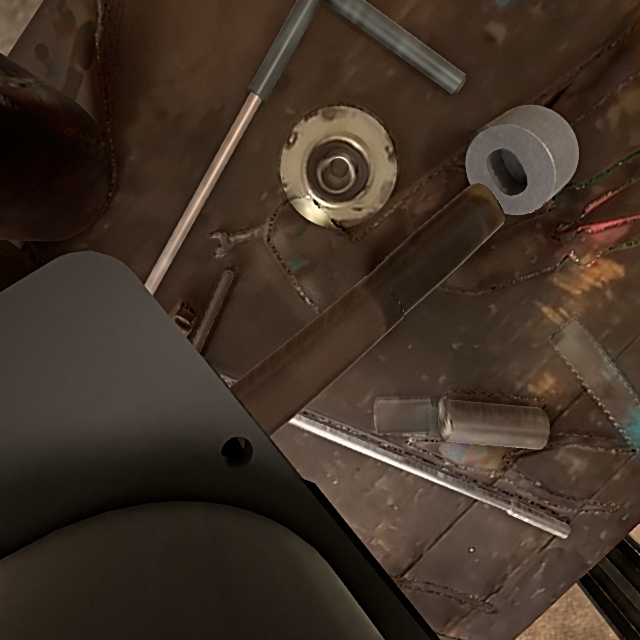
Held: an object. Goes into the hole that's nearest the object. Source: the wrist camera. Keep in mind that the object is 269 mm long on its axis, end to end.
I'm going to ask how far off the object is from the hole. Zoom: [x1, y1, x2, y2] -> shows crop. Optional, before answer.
[360, 60, 640, 340]
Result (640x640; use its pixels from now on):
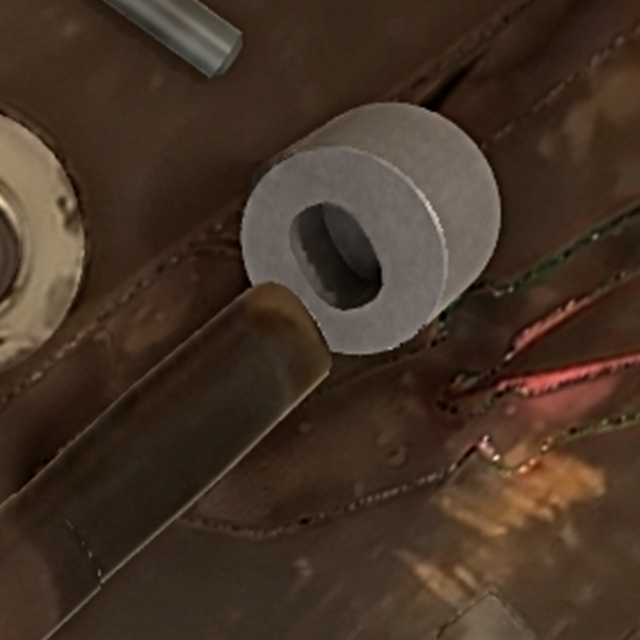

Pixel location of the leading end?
(296, 323)

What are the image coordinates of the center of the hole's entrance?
(334, 257)

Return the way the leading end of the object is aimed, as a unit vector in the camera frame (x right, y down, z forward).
[0.74, -0.63, 0.26]

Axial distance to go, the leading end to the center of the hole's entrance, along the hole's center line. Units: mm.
22.8 mm

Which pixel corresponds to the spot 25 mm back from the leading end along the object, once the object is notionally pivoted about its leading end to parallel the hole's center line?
(213, 395)

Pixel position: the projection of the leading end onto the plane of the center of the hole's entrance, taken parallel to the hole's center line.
(366, 264)

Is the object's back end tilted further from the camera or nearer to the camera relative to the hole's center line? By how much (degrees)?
4.6° further

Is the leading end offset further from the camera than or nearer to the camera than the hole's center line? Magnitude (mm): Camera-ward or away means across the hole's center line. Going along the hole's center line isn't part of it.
4.4 mm nearer
